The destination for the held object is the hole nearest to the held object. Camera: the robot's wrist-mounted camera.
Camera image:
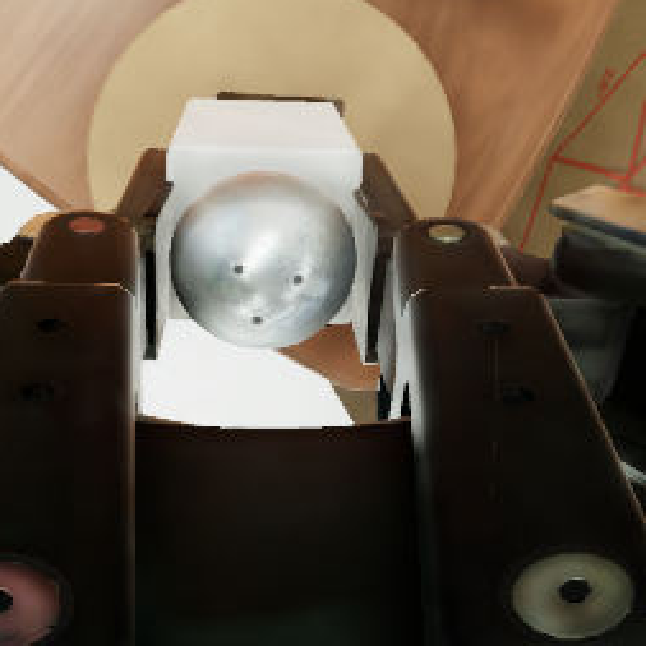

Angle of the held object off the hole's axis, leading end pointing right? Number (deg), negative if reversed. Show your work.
Leading end at (258, 172)
50 mm back along its center line: (261, 228)
If it were straight, that would be at (266, 204)
The difference has a component of 5.3 px left
At about 6.25 px/mm, that's 5.3 / 6.25 = 0.8 mm
Its rear end leans asin(0.8 / 50) = 1° that way, so its leading end points right
So: +1

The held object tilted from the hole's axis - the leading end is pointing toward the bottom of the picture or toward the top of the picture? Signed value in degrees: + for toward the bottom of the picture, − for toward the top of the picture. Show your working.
Leading end at (258, 172)
50 mm back along its center line: (261, 228)
If it were straight, that would be at (266, 204)
The difference has a component of 23.8 px toward the bottom of the picture
At about 5.91 px/mm, that's 23.8 / 5.91 = 4.0 mm
Its rear end leans asin(4.0 / 50) = 5° that way, so its leading end points toward the top of the picture
So: -5

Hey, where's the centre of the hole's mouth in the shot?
(274, 161)

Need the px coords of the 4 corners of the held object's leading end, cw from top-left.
(188, 97), (334, 101), (328, 242), (183, 238)

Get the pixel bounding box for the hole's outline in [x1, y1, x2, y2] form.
[202, 90, 344, 228]

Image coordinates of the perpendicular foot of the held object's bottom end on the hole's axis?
(279, 170)

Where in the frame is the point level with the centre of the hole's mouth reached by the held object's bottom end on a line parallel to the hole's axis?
(256, 162)
